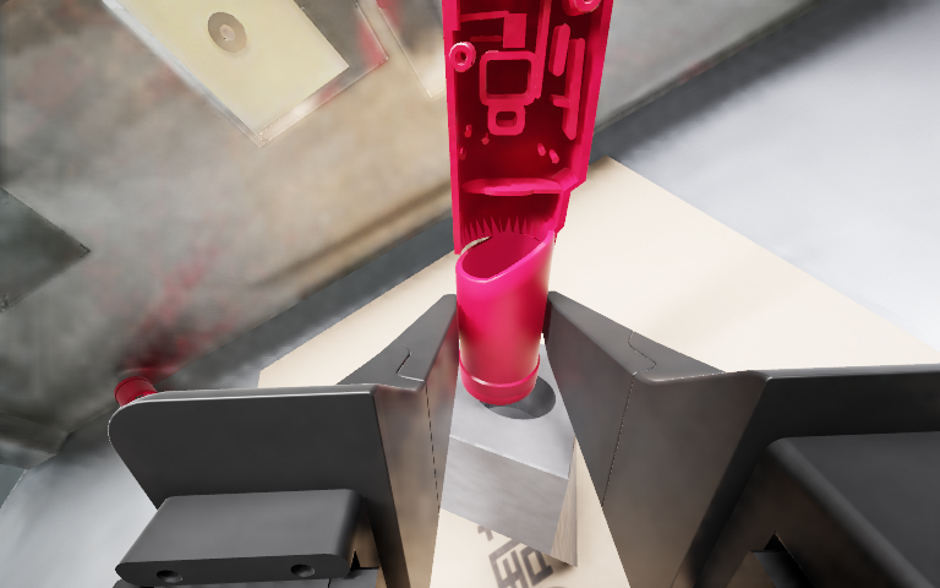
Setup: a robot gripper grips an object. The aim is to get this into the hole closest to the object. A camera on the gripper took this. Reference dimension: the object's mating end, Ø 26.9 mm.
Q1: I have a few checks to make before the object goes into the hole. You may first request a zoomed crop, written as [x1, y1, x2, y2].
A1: [340, 100, 760, 520]
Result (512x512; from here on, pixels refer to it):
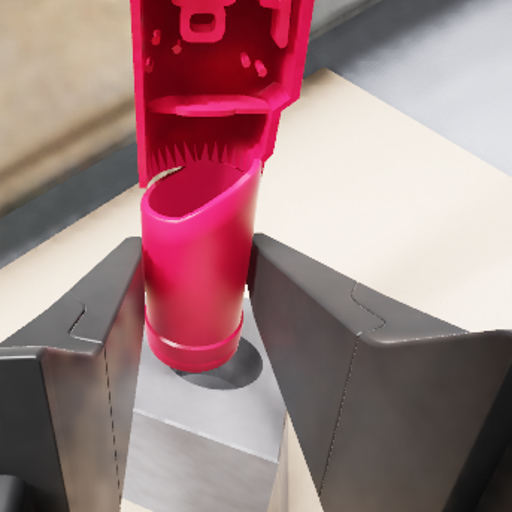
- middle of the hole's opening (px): x=212, y=355
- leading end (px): x=192, y=335
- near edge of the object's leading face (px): x=186, y=373
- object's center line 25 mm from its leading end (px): x=195, y=267
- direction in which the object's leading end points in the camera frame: [0.02, 0.81, 0.59]
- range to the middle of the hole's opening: 13.2 cm
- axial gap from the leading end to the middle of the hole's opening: 6 mm
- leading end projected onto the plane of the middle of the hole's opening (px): x=190, y=353
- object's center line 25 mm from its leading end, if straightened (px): x=202, y=255
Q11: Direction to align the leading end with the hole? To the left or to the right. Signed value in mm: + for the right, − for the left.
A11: 7
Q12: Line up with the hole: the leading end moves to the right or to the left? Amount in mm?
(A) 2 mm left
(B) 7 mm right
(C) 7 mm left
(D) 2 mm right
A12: B
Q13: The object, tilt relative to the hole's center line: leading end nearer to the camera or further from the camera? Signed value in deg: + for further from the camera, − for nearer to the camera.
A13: 14.3
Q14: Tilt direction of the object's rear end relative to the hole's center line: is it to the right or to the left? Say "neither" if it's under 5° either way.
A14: neither
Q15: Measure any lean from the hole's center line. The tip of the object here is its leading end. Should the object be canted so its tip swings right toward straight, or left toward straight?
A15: Left
